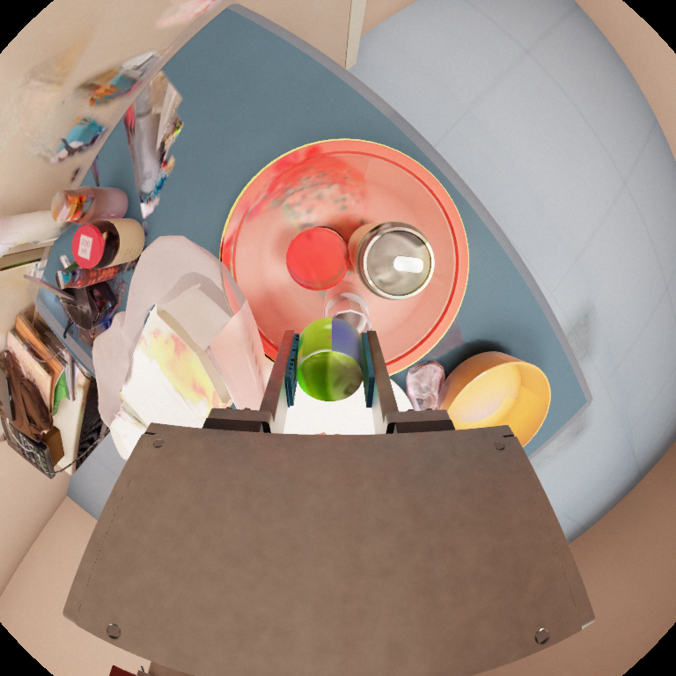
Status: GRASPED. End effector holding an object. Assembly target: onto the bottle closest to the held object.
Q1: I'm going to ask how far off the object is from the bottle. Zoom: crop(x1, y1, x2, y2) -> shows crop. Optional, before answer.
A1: crop(280, 260, 440, 420)
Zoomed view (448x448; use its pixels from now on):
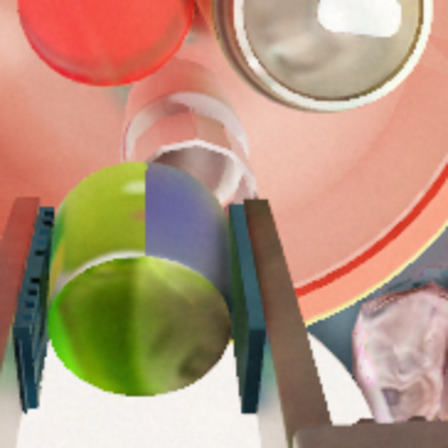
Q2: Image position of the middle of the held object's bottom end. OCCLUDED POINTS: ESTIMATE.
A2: (141, 237)
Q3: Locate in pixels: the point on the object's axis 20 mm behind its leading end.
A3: (140, 290)
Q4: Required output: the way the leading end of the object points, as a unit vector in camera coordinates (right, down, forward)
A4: [-0.01, -0.53, 0.85]
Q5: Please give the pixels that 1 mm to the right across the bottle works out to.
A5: 3.9
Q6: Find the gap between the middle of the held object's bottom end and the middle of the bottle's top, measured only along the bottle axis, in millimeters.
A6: 22
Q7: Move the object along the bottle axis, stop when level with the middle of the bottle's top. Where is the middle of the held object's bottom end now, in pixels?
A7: (141, 205)
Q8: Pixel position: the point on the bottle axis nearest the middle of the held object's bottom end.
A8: (196, 237)
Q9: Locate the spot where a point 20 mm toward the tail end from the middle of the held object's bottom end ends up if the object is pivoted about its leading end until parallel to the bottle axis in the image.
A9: (140, 273)
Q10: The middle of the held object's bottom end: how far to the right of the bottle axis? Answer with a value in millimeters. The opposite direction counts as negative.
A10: -13
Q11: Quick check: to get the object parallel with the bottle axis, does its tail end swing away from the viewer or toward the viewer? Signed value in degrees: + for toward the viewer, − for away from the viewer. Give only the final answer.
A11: 12
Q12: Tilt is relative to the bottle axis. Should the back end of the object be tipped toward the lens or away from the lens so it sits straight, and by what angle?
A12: Toward the lens, 12°
